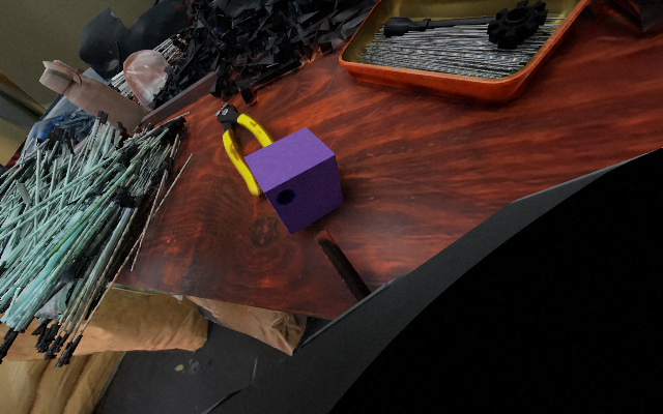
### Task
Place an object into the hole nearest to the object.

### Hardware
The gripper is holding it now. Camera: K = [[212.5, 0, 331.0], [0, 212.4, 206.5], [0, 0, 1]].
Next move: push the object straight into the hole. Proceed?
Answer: No. Tilt the object's back end 15° toward the camera, pivoting on its leading end. Shift the object 4.3 mm left and 7.2 mm toward the camera. Then slide it straight in.

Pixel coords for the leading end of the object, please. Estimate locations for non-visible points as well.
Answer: (320, 233)

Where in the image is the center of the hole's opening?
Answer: (285, 197)

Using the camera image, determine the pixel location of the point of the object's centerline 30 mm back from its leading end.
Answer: (355, 284)

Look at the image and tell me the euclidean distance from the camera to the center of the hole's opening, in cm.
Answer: 12.2 cm

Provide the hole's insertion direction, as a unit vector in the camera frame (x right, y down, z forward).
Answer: [-0.52, -0.63, 0.58]

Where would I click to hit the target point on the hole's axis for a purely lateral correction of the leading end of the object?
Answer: (308, 231)

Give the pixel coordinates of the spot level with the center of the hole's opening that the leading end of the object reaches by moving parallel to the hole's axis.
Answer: (297, 200)
